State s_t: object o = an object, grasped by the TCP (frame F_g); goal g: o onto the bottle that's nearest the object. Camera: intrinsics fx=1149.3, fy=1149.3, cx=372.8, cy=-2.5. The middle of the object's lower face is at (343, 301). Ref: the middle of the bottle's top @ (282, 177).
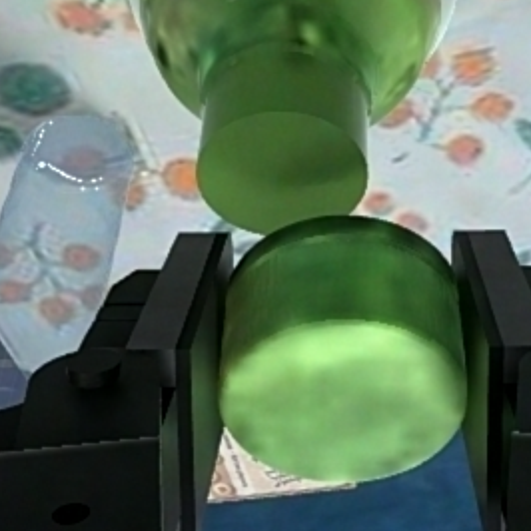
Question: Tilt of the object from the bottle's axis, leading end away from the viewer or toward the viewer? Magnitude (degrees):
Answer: 4° away

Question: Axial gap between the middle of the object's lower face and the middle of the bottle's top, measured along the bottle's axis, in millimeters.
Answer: 22.8 mm

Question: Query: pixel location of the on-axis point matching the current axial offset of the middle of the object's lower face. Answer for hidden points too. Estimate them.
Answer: (274, 301)

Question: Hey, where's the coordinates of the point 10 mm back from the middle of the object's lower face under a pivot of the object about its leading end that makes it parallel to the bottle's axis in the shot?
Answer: (343, 365)

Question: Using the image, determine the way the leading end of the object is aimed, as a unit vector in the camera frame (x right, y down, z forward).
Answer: [-0.02, -0.52, 0.85]

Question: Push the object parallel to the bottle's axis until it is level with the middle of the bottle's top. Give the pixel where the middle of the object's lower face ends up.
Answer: (343, 177)

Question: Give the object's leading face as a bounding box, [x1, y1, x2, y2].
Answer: [226, 213, 459, 380]

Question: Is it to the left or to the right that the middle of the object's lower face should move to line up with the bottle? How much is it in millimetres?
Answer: 8.9 mm left

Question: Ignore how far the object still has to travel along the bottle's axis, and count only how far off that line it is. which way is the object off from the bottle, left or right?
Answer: right

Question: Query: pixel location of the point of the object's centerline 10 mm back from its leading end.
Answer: (343, 362)
